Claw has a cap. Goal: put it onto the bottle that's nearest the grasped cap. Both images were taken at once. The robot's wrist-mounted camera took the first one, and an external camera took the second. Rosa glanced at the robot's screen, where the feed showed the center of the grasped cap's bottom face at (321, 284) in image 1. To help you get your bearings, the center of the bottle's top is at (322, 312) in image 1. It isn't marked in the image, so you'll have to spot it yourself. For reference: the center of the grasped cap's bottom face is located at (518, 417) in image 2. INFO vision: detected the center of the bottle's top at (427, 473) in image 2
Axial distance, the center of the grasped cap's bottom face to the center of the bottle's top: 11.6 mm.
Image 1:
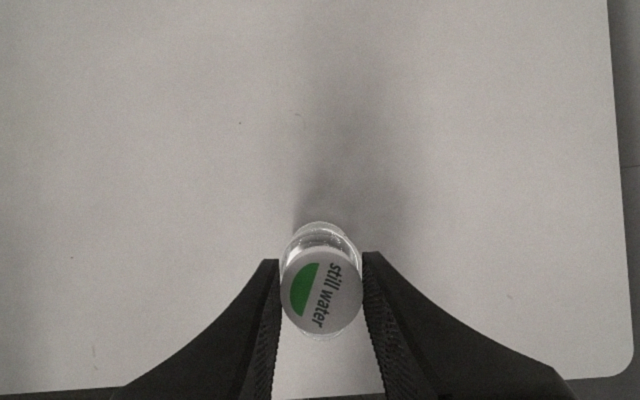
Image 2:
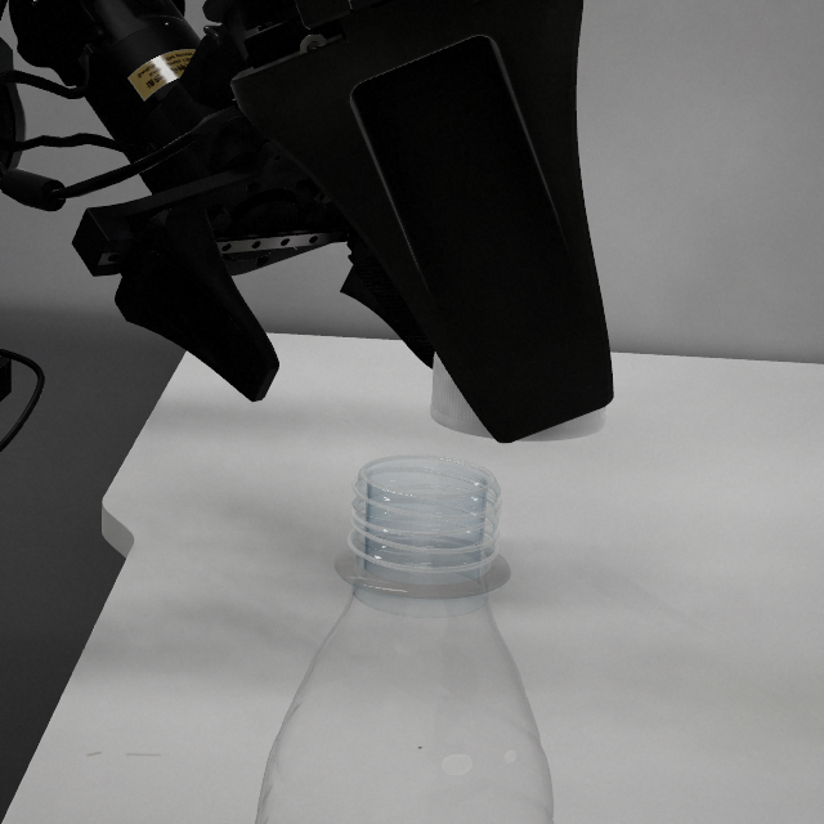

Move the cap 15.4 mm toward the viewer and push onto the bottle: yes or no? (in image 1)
No. That move goes the wrong way. Move the cap 15.4 mm away from the viewer. Then slide it straight on.
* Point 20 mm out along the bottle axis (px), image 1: (323, 331)
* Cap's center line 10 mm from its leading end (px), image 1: (321, 292)
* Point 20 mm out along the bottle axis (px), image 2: (434, 365)
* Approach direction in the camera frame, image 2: [-0.06, 0.96, 0.26]
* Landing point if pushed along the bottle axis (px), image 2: (513, 479)
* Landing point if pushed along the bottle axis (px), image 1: (321, 277)
